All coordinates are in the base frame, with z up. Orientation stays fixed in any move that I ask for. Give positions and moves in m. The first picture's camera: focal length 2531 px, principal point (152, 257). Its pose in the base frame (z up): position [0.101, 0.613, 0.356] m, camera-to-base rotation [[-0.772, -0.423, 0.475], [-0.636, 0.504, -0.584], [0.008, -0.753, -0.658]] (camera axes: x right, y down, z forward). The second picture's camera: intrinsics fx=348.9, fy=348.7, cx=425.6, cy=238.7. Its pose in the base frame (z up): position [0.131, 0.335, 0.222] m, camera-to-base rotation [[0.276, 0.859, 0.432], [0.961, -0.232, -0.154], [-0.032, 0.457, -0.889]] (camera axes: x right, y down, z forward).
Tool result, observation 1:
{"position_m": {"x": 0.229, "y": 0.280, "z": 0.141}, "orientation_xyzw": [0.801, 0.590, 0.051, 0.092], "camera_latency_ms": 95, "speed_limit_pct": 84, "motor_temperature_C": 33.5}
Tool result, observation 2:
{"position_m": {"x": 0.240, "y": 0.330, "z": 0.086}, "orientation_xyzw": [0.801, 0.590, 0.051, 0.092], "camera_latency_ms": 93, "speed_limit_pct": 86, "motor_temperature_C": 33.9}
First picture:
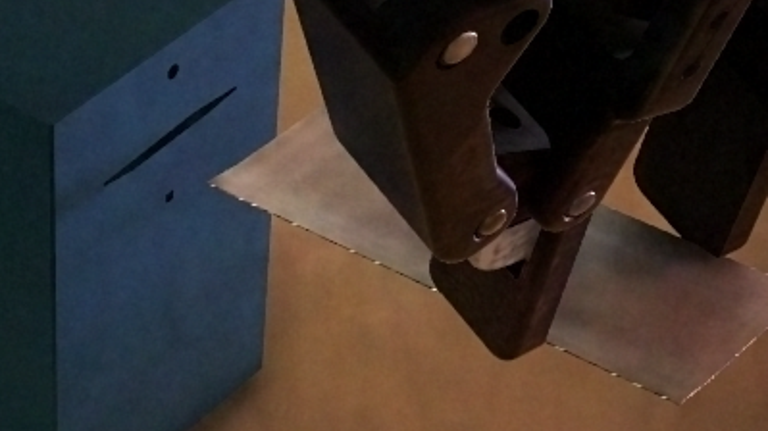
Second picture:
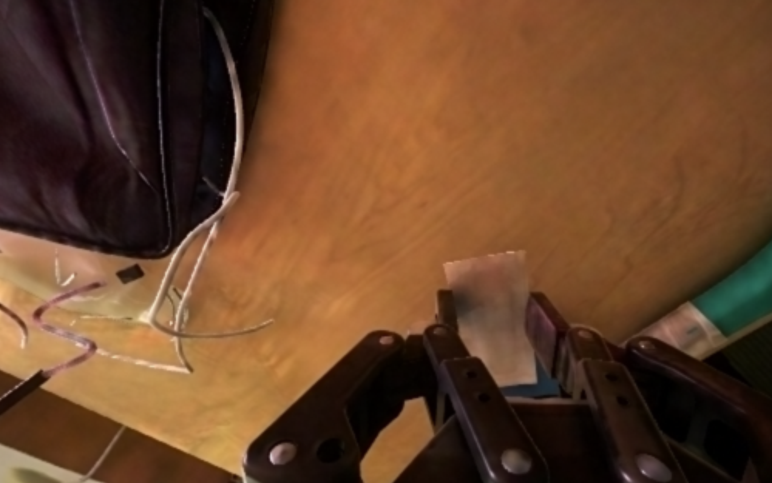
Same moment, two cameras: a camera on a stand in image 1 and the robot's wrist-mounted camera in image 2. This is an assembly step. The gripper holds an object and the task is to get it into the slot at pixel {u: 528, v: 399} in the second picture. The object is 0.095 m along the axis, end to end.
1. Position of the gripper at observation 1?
{"x": 0.229, "y": 0.280, "z": 0.141}
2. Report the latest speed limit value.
86%
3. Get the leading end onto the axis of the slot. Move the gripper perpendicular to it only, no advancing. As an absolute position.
{"x": 0.240, "y": 0.341, "z": 0.086}
